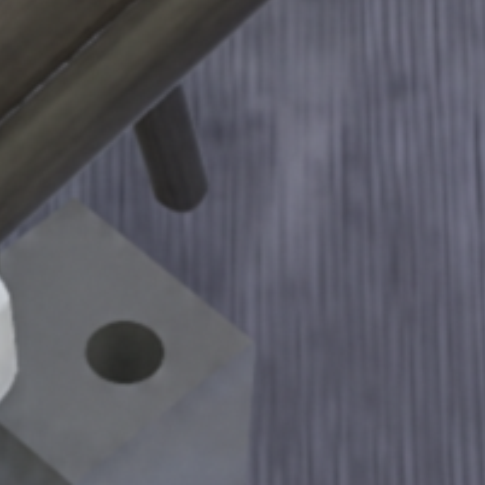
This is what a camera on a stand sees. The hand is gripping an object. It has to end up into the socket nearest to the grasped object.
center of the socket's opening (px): [124, 352]
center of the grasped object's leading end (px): [184, 197]
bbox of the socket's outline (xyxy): [85, 321, 164, 384]
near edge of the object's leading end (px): [183, 220]
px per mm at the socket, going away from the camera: 9.8
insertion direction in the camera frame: [0.03, 0.58, 0.81]
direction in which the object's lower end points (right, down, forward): [0.23, 0.56, 0.79]
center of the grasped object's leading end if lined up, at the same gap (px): [130, 194]
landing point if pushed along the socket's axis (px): [176, 354]

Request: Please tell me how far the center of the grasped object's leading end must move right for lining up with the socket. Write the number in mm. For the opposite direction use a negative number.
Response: -4.2

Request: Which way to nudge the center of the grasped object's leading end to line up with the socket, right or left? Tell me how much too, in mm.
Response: left, 4.2 mm

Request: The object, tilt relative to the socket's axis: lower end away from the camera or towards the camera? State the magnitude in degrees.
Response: away, 1°

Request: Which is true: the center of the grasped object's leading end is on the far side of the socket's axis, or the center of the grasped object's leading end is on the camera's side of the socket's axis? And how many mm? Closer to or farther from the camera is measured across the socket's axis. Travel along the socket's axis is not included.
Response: 0.0 mm

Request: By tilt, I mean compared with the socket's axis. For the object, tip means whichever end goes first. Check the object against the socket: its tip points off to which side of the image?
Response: Right

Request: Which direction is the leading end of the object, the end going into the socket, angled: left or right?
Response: right
